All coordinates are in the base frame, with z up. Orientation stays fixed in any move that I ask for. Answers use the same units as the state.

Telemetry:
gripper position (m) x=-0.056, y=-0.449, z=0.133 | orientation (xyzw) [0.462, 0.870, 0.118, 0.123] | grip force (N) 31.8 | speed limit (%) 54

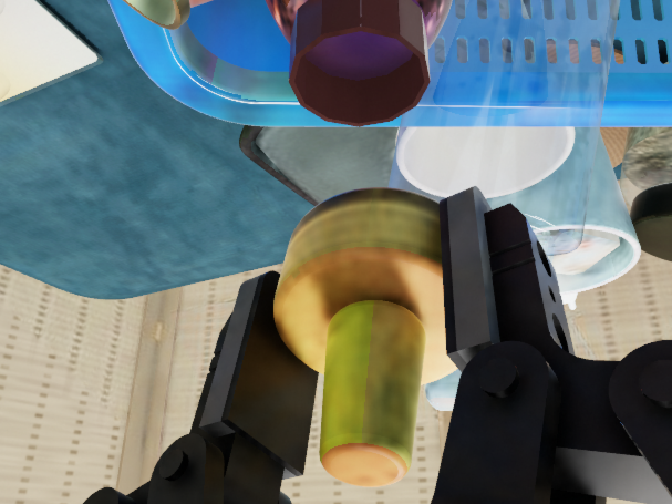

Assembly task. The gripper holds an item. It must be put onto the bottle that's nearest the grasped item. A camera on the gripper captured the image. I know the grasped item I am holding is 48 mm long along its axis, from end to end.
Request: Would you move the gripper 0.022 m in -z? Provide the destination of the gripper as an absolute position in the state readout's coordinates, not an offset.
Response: x=-0.056, y=-0.449, z=0.111

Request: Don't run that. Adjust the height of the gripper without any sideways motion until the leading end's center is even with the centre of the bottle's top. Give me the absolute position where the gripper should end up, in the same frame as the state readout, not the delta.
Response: x=-0.056, y=-0.449, z=0.083
